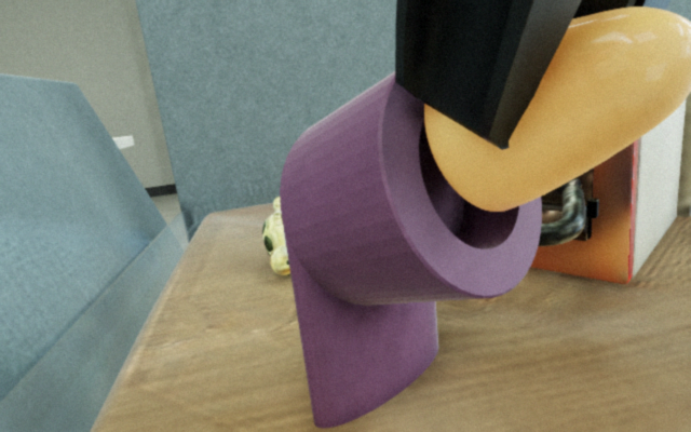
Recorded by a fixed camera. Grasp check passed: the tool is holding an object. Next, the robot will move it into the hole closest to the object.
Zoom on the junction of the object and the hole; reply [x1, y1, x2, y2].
[261, 0, 691, 430]
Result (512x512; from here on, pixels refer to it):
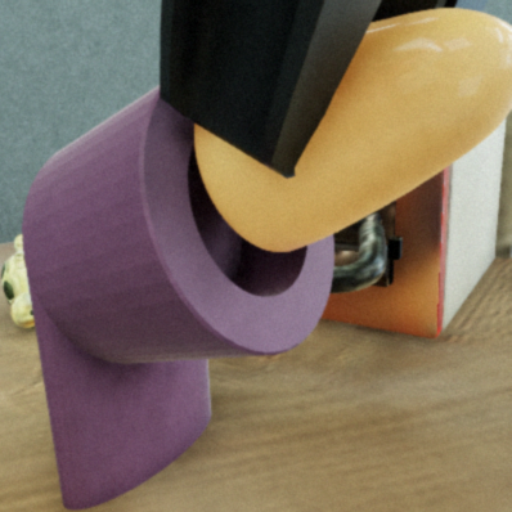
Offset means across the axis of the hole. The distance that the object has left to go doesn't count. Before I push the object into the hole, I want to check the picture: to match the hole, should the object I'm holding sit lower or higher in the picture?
lower
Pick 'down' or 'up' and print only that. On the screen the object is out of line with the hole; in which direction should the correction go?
down
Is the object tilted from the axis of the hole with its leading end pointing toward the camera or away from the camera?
Away
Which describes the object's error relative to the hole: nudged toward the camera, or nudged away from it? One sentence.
It's nudged away from the camera.
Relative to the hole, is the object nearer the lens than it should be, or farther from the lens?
Farther
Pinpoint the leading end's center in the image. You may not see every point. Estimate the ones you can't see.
[257, 165]
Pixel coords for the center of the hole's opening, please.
[253, 204]
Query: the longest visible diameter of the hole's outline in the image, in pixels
187 px
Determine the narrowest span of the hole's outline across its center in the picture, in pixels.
110 px
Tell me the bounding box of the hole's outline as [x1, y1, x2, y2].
[187, 116, 307, 296]
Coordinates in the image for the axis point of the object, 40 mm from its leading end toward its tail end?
[480, 64]
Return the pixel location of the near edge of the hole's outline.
[196, 227]
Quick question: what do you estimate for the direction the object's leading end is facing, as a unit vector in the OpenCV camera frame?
[-0.53, 0.21, 0.82]
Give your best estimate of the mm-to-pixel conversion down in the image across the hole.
5.0
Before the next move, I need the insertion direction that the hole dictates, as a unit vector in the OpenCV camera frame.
[-0.60, 0.20, 0.78]
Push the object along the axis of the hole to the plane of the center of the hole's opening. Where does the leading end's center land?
[249, 168]
